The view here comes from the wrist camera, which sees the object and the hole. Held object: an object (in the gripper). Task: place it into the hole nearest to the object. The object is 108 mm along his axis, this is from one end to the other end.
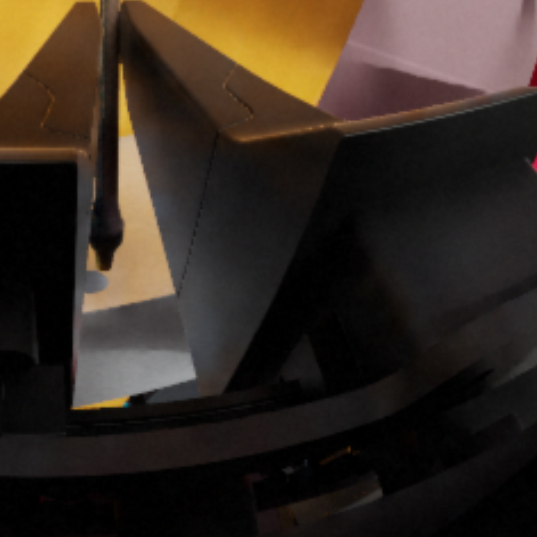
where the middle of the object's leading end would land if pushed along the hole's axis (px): [103, 274]
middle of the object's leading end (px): [104, 266]
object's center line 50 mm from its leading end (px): [109, 104]
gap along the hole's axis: 2.9 mm

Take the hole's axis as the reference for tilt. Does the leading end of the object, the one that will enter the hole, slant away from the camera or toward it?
away

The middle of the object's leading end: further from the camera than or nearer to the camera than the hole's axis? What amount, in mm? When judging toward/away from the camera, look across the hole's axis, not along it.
further, 3.2 mm
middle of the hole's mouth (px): [89, 281]
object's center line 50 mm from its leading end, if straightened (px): [111, 90]

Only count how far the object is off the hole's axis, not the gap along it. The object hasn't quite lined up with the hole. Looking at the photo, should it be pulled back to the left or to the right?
It should be pulled back to the left.

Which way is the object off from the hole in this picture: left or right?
right
